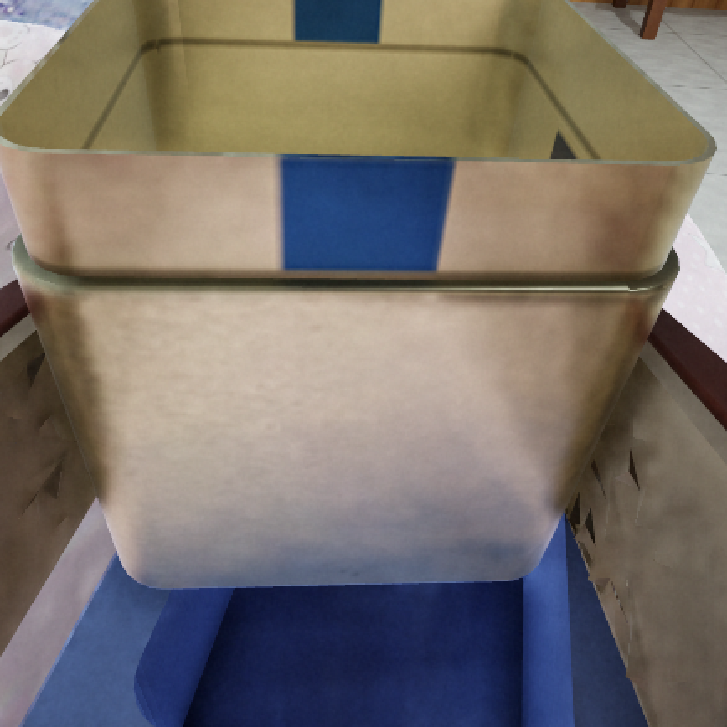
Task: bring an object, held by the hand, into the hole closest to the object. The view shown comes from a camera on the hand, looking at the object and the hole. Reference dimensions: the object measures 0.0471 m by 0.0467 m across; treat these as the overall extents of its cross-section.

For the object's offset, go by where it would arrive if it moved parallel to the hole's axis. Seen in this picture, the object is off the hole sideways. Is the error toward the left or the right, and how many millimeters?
Toward the left, 7.2 mm
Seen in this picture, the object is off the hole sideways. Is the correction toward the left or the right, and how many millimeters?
Toward the right, 7.2 mm
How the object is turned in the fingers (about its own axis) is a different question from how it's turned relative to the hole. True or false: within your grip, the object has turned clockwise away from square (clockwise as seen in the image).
False
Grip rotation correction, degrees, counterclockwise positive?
-6°
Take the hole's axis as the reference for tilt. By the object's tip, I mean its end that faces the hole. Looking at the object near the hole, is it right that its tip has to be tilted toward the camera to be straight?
Yes
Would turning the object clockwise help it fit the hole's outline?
Yes.
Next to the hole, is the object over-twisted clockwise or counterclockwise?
counterclockwise
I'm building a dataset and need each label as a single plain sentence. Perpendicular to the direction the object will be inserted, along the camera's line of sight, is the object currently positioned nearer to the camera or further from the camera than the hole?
It is positioned further from the camera.
